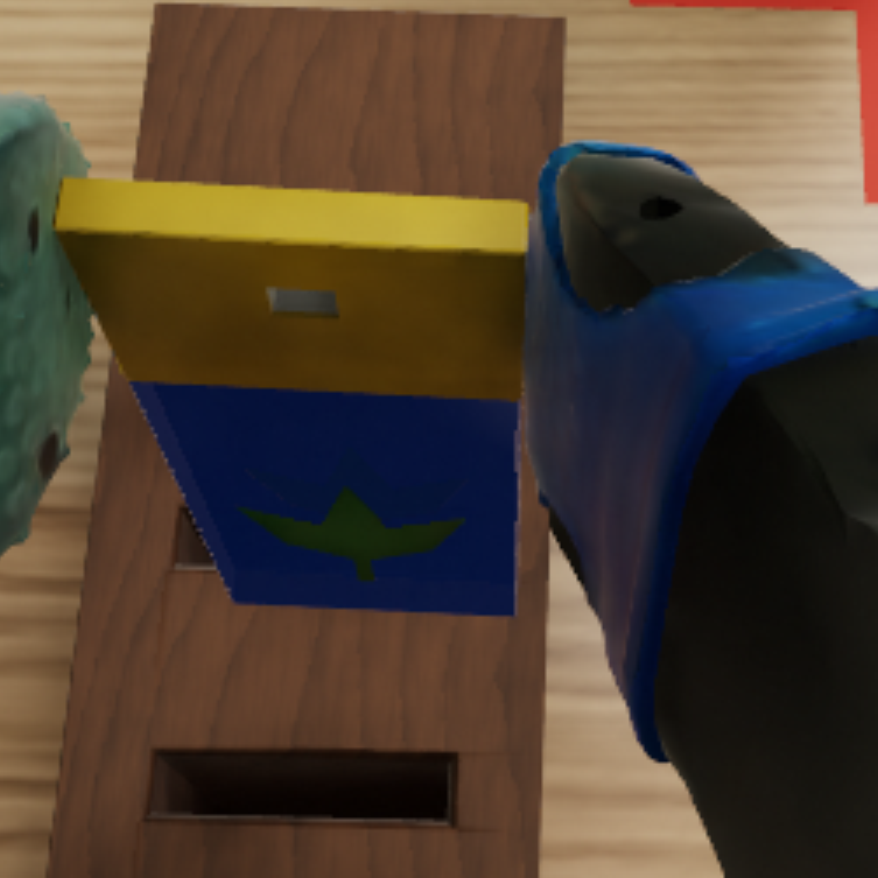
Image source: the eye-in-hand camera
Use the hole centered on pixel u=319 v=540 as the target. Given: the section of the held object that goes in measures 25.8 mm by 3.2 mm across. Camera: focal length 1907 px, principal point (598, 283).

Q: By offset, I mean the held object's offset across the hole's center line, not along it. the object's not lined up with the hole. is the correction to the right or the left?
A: to the left

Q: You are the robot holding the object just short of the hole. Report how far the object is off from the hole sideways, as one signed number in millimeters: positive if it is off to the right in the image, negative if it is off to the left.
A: +7.0 mm

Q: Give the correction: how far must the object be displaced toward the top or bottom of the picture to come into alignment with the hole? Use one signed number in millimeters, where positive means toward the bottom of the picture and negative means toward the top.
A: -8.7 mm

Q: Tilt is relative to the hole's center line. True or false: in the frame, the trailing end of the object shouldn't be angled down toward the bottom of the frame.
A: False

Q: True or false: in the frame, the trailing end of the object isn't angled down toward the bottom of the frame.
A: True
